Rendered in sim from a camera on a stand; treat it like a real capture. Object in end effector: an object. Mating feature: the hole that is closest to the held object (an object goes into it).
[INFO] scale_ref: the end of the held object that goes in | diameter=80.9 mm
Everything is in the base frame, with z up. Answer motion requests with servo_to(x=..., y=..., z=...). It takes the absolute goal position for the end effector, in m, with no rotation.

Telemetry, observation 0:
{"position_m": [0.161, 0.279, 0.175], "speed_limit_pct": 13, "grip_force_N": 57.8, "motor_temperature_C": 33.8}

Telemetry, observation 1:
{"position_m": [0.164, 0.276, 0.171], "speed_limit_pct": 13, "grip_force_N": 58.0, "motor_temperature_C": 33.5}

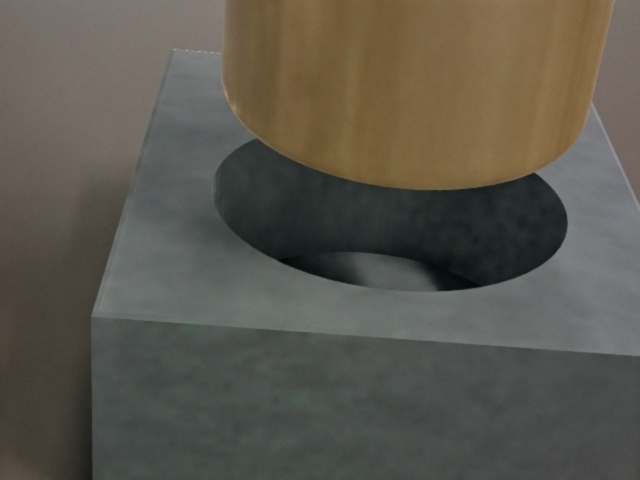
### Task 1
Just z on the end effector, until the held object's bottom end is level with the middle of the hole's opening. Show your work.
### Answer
Now at [0.164, 0.276, 0.171]
Move by [0.000, 0.000, -0.028]
x: 0.164 + 0.000 = 0.164
y: 0.276 + 0.000 = 0.276
z: 0.171 - 0.028 = 0.143
=> servo_to(x=0.164, y=0.276, z=0.143)
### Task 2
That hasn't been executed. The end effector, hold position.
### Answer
servo_to(x=0.164, y=0.276, z=0.171)
